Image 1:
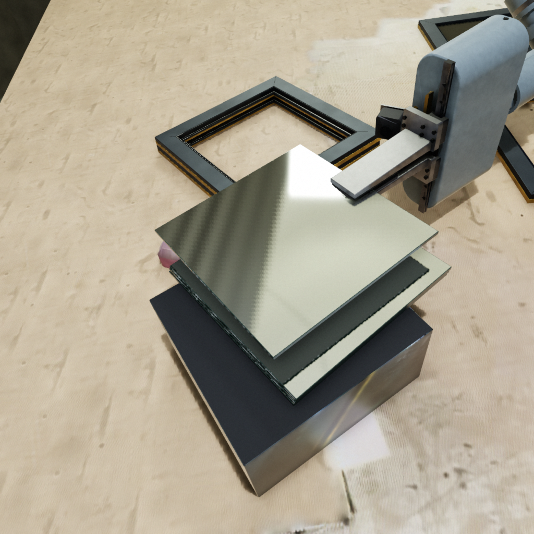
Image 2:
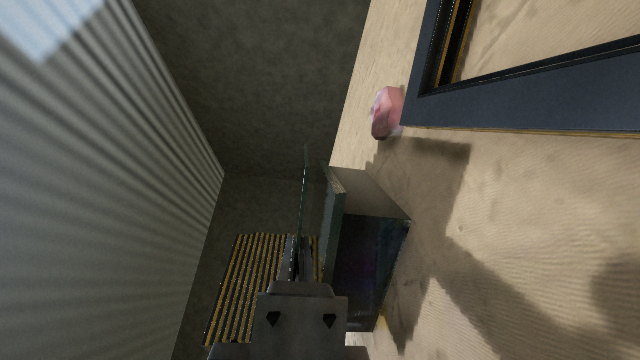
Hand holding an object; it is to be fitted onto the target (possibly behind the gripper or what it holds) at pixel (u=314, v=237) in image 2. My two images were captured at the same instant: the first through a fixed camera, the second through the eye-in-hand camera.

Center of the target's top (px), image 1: (304, 266)
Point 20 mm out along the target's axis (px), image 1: (302, 249)
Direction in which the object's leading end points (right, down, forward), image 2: [0.99, 0.11, 0.11]
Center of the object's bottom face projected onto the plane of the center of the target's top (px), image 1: (291, 250)
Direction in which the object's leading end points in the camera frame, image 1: [0.12, 0.64, 0.76]
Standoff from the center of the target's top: 21 mm
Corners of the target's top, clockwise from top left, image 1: (168, 265), (309, 175), (452, 266), (296, 400)

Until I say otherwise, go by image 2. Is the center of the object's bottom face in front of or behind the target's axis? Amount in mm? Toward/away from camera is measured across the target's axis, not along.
In front, 13 mm
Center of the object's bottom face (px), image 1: (289, 233)

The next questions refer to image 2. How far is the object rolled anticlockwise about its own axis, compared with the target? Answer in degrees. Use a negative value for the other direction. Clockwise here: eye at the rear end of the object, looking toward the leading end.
-1.4

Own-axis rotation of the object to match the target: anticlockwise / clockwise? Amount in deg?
Anticlockwise, 1.4°
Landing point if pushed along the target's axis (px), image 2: (317, 222)
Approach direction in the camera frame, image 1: [0.11, 0.64, 0.76]

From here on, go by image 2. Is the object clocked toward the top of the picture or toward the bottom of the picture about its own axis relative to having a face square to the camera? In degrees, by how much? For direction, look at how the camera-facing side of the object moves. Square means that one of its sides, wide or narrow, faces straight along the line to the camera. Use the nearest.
Down, 26.5°
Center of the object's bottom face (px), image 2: (299, 221)
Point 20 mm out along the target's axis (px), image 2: (297, 235)
